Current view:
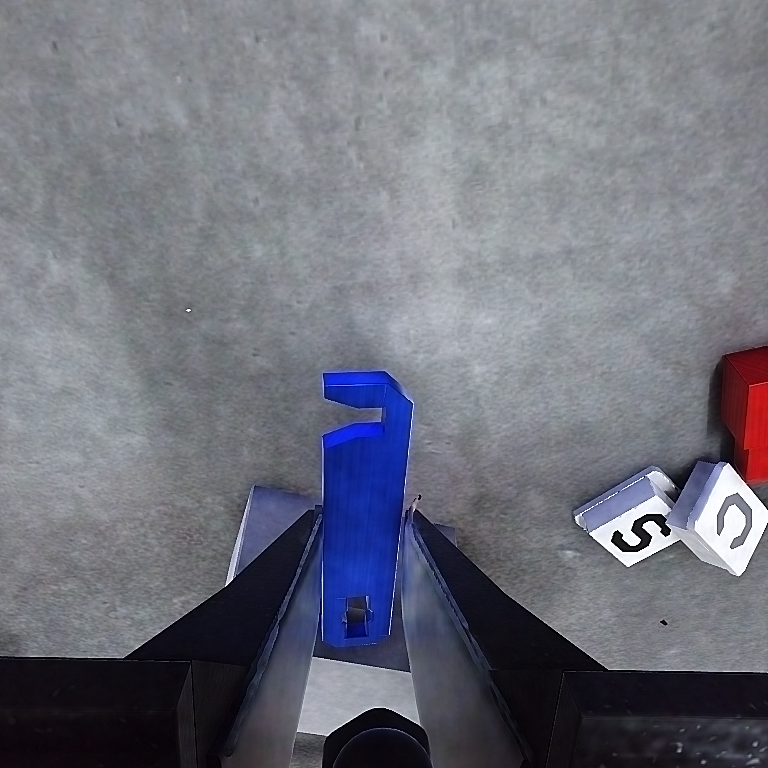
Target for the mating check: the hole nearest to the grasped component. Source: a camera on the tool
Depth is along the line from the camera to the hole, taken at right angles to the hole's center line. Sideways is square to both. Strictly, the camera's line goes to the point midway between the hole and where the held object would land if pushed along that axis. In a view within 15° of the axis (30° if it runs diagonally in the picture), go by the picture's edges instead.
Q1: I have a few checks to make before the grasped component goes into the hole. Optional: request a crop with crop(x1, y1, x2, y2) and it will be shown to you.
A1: crop(240, 380, 600, 740)
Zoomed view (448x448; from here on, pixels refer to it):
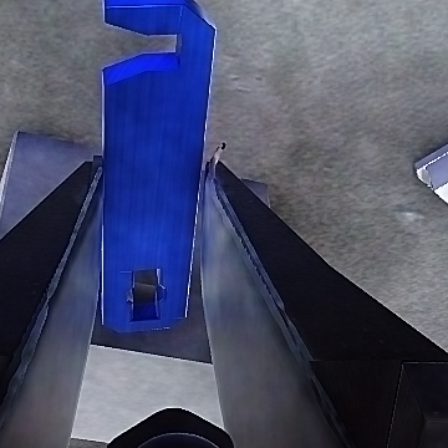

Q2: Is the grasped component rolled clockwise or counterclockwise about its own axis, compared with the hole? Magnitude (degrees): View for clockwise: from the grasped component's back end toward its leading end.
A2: 7 deg counterclockwise

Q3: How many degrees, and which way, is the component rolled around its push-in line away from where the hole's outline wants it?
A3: 7° counterclockwise.

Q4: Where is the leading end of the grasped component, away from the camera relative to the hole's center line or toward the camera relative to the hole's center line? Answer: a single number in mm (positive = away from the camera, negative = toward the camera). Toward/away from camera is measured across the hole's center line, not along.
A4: -10

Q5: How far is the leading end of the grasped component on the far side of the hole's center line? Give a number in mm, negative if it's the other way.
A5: -10

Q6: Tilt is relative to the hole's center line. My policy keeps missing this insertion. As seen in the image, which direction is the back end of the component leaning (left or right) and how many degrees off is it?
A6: Left, 14 degrees

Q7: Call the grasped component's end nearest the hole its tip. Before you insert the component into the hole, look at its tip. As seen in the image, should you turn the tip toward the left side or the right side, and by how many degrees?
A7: The left side, 14 degrees

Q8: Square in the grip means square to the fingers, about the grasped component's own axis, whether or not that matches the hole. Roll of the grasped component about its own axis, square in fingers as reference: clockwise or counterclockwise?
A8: Counterclockwise
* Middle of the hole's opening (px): [137, 294]
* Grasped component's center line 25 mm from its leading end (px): [147, 238]
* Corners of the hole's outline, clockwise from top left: [97, 275], [177, 290], [178, 314], [95, 299]
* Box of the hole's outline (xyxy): [95, 275, 178, 314]
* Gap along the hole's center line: 6 mm
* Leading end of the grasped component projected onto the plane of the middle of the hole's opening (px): [134, 339]
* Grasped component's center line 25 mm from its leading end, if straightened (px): [183, 243]
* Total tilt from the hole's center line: 15 deg
